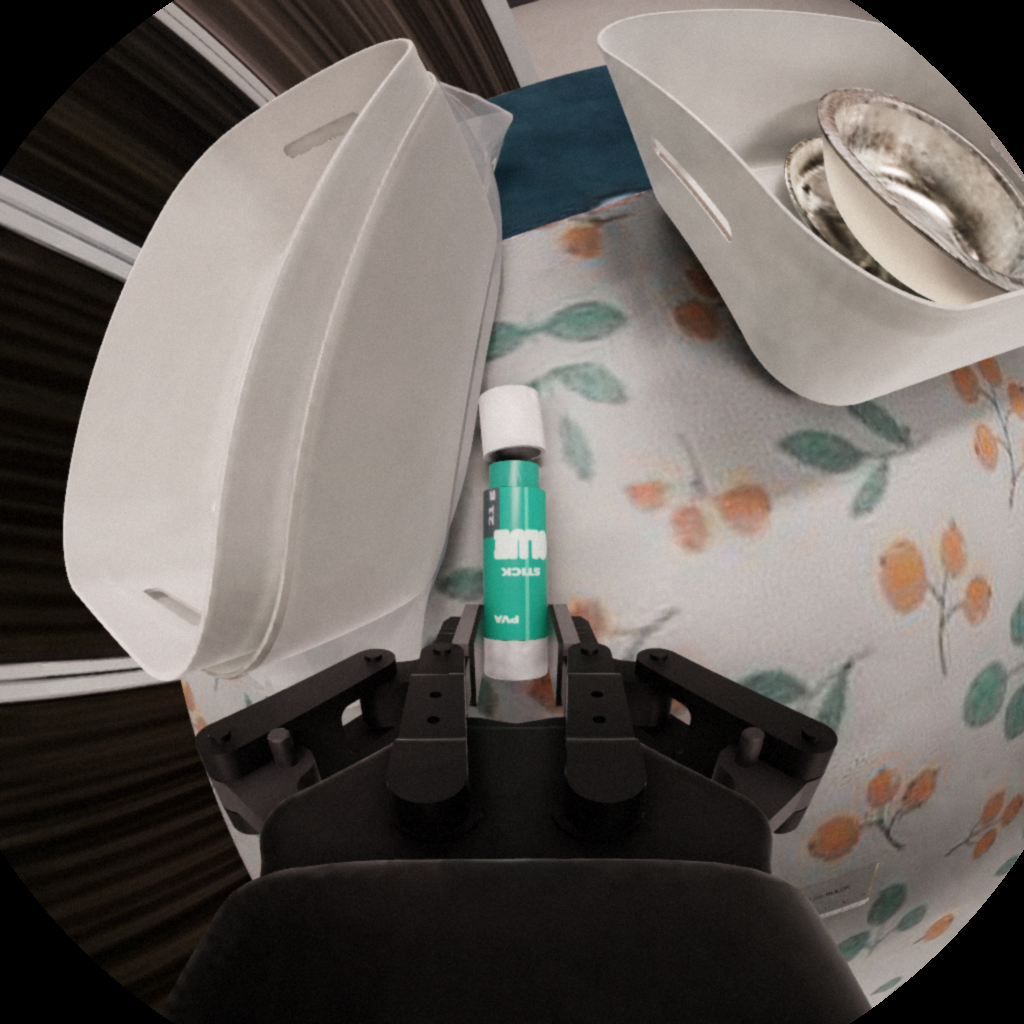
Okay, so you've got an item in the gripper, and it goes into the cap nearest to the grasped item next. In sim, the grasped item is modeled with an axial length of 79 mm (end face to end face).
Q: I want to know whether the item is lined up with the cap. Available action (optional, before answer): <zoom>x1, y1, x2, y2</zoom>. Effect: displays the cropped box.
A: <zoom>410, 410, 640, 640</zoom>
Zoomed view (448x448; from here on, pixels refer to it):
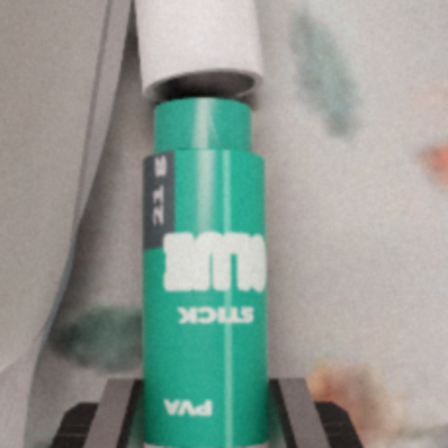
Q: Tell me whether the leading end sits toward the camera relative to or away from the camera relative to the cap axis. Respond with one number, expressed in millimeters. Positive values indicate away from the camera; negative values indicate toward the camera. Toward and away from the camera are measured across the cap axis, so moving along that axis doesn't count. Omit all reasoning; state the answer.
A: 1.8
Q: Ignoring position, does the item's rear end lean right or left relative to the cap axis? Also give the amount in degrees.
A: 5° left
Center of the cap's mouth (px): (204, 87)
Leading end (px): (202, 110)
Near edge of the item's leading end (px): (201, 96)
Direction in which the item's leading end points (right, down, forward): [-0.01, -0.99, 0.15]
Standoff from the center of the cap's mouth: 4.0 mm
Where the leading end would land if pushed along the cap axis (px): (200, 90)
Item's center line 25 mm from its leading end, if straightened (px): (216, 234)
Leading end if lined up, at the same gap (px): (206, 107)
